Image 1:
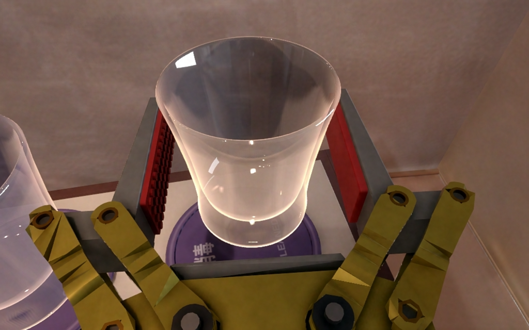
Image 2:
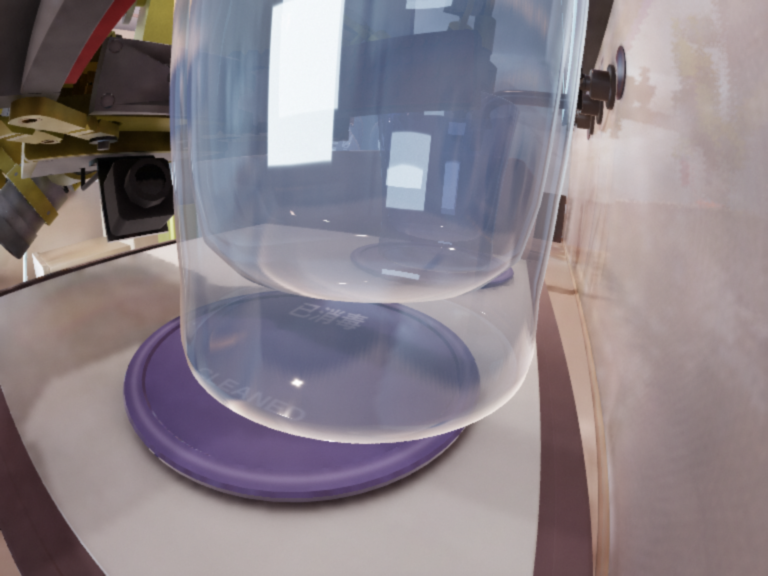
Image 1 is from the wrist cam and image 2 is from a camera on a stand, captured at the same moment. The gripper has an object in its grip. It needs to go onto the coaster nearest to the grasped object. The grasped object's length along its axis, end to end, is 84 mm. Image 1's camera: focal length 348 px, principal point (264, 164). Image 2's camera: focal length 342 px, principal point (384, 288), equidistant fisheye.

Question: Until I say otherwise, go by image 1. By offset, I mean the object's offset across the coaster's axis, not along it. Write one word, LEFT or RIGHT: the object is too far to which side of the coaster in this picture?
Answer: RIGHT
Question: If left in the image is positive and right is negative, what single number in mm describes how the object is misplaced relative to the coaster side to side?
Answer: -6.0 mm
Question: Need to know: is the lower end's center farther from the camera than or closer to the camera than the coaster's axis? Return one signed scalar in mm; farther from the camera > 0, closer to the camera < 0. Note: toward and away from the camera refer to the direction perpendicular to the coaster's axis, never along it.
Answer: +21.4
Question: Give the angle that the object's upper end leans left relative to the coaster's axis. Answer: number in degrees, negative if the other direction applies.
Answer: 0
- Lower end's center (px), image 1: (252, 201)
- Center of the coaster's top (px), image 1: (244, 246)
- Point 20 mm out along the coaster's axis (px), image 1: (242, 228)
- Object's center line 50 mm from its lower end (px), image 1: (250, 139)
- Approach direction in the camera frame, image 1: [-0.01, 0.67, 0.74]
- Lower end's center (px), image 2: (358, 331)
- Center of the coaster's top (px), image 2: (299, 350)
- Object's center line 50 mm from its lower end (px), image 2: (376, 52)
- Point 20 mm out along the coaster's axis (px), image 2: (296, 274)
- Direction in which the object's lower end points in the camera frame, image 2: [-0.07, 0.95, 0.32]
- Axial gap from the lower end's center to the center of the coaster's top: 14.5 mm
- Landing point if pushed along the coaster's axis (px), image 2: (356, 393)
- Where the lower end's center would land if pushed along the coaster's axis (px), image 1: (252, 215)
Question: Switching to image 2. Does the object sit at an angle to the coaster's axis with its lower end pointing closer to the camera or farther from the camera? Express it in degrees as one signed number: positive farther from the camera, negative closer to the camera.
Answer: 0
